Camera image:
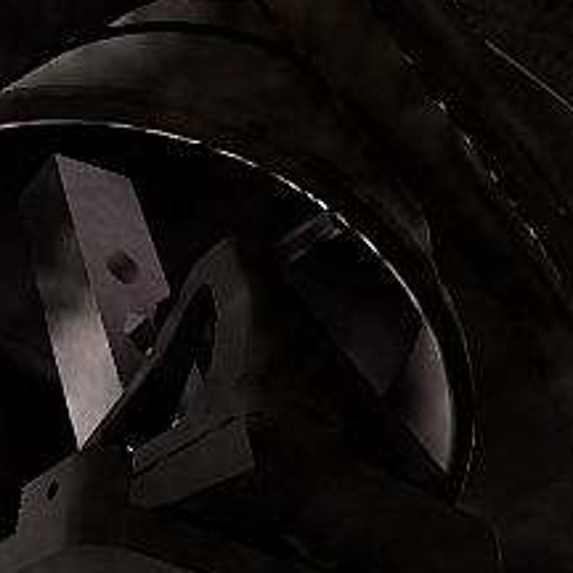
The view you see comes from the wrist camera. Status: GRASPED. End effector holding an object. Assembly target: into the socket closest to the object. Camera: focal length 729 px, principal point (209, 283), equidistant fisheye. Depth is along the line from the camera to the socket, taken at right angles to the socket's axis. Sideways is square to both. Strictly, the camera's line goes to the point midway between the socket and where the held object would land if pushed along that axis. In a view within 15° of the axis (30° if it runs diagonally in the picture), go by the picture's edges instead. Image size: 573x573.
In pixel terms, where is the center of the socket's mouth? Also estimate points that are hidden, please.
(144, 334)

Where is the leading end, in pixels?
(169, 321)

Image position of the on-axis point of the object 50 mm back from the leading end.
(299, 241)

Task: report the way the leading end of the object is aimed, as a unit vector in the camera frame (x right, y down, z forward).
[-0.63, 0.39, 0.67]

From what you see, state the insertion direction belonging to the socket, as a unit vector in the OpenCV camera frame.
[-0.65, 0.57, 0.51]

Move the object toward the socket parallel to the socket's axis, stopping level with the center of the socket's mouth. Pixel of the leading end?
(159, 330)

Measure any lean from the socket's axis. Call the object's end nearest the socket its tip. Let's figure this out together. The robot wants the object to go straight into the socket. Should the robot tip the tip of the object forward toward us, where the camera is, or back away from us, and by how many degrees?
Forward toward us, 12 degrees.

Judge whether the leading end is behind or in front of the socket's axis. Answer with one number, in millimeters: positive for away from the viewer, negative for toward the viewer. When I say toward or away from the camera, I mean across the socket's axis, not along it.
6.3

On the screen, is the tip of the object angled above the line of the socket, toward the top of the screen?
Yes

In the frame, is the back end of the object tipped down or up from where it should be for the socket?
down
